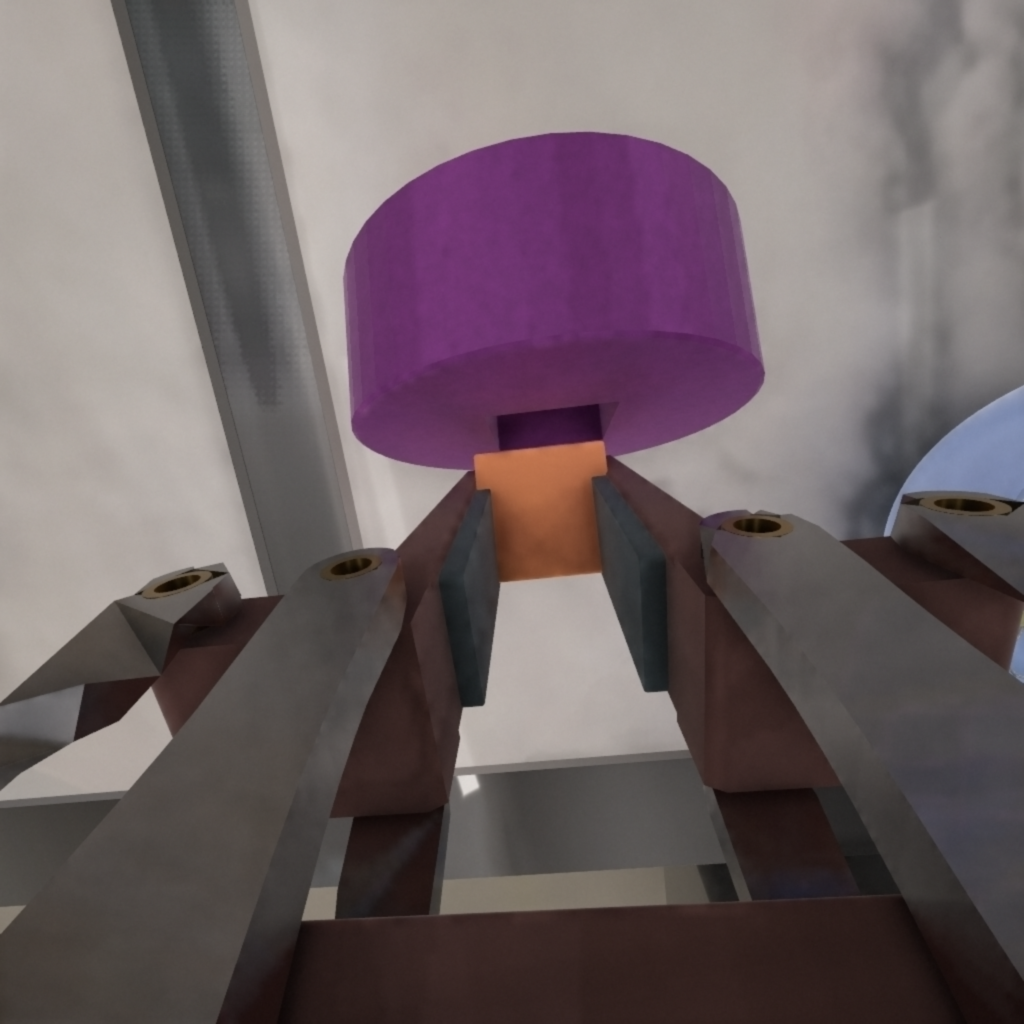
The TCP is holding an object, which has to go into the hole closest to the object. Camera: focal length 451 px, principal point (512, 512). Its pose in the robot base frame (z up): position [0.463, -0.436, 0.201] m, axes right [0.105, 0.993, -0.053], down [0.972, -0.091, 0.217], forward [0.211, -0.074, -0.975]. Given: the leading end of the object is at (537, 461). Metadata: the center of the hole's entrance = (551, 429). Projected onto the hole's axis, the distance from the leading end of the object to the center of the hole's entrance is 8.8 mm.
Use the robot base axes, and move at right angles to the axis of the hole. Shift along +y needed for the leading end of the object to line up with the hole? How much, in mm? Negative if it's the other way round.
4
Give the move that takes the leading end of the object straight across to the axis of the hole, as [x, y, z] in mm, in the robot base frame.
[1.3, 4.1, -4.0]
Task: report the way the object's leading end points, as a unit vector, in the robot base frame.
[-0.95, -0.01, -0.31]
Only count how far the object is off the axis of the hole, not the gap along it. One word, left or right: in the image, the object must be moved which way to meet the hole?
right
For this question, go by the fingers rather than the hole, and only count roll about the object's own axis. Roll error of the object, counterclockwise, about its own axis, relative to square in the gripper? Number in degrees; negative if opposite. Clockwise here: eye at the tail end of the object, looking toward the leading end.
-2
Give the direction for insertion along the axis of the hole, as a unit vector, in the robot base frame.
[-0.95, -0.01, -0.32]
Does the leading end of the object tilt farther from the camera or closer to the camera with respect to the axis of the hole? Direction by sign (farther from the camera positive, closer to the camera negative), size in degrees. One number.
0
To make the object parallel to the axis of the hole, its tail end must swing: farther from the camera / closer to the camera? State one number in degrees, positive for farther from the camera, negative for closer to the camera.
0
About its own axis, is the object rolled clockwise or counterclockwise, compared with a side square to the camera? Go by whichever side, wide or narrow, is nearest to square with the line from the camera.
Clockwise
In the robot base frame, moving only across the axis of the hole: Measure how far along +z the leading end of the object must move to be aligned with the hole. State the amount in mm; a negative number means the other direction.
-4
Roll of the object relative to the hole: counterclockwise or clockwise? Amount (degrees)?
2 deg clockwise
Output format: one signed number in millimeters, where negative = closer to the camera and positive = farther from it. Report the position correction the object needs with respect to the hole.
4
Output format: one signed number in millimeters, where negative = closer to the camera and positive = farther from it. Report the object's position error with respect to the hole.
-4
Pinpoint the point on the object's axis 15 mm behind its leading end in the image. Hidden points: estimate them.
(544, 523)
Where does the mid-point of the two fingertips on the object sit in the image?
(543, 506)
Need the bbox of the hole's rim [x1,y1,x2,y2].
[484, 401, 620, 450]
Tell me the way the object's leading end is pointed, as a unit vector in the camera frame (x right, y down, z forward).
[-0.10, -0.99, 0.10]
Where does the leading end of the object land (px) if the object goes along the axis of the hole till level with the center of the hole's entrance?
(534, 426)
